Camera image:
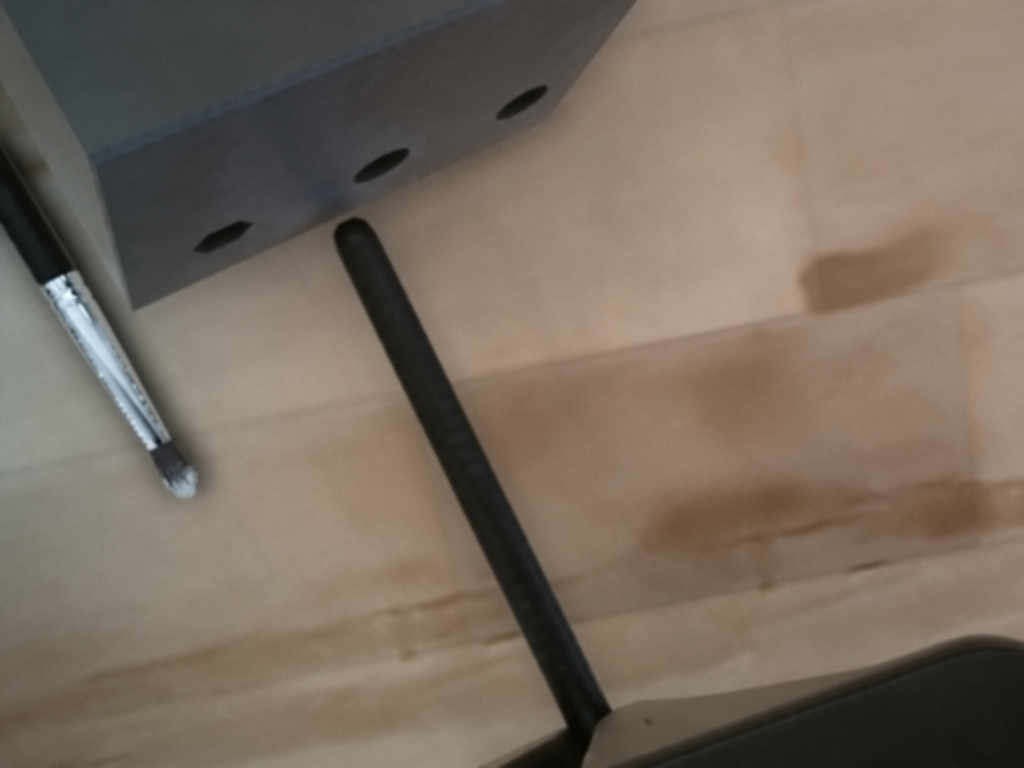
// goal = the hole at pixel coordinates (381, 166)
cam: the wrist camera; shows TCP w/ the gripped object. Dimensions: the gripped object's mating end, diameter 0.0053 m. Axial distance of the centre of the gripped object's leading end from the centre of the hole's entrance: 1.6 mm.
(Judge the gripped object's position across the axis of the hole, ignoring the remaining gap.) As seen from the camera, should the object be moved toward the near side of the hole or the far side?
near

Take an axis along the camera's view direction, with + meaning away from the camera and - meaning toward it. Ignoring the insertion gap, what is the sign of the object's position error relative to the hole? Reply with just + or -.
+

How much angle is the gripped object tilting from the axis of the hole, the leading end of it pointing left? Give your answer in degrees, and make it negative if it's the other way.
-4

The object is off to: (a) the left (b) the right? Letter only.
a

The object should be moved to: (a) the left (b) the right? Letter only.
b

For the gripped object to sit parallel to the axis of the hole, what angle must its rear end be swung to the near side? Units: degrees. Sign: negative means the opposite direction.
15

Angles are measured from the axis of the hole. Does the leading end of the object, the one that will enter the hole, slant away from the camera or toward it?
toward

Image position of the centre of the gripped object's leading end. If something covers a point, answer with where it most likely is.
(345, 220)

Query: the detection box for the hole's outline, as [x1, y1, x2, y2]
[353, 148, 409, 183]

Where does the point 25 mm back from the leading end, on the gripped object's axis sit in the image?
(444, 420)

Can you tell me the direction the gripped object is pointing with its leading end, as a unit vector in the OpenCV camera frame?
[-0.41, -0.88, -0.24]

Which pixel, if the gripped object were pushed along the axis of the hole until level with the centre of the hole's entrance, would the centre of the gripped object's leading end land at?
(338, 207)
